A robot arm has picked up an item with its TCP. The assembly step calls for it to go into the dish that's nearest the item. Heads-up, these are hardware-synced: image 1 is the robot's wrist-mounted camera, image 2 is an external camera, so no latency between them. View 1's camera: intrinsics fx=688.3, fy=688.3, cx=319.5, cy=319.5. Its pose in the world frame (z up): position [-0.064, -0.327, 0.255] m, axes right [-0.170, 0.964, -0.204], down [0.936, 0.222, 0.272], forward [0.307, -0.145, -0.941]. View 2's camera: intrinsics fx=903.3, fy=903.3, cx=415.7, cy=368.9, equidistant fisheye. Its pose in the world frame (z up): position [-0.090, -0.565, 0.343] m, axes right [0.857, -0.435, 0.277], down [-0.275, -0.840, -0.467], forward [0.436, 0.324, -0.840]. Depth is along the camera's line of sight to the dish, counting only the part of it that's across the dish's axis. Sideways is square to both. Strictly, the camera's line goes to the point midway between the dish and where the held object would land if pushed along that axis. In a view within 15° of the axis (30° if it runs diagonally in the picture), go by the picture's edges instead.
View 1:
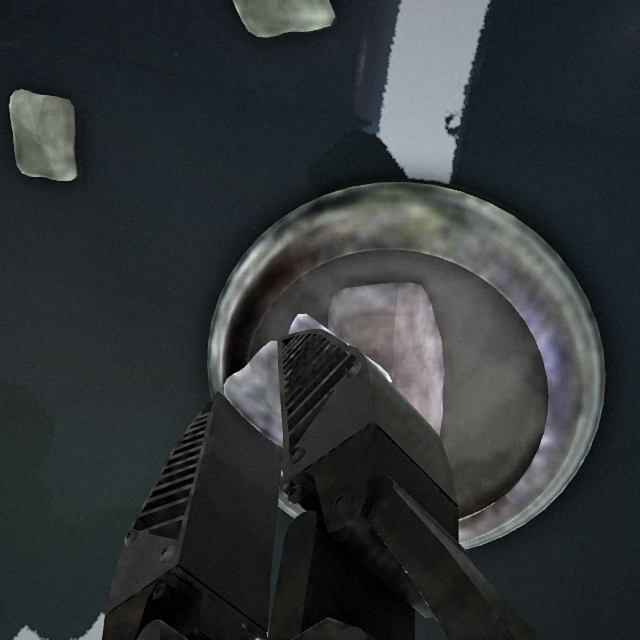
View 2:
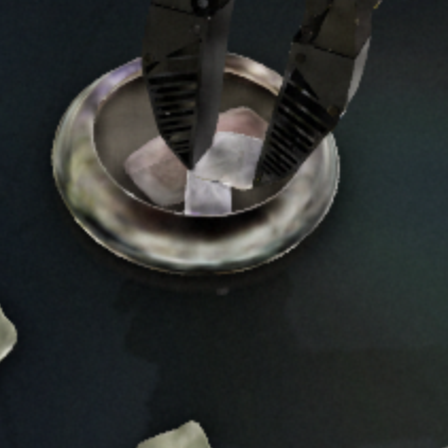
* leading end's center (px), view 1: (282, 398)
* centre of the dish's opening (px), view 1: (389, 400)
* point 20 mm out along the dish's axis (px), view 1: (381, 429)
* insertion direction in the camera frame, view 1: [0.20, -0.27, 0.94]
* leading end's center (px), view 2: (233, 161)
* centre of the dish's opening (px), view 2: (200, 128)
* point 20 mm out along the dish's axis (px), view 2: (205, 94)
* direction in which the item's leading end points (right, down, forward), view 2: [-0.25, 0.59, 0.77]
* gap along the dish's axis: 0.0109 m
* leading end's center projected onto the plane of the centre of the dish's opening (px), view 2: (230, 180)
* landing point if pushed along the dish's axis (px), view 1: (291, 384)

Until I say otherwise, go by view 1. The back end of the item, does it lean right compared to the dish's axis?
yes

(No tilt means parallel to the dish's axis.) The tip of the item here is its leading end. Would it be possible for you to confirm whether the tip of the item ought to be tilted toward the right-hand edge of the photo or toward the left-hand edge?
It ought to be tilted toward the right-hand edge.

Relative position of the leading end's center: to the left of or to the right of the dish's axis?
left

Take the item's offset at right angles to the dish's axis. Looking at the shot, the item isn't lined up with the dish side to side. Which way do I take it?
Right
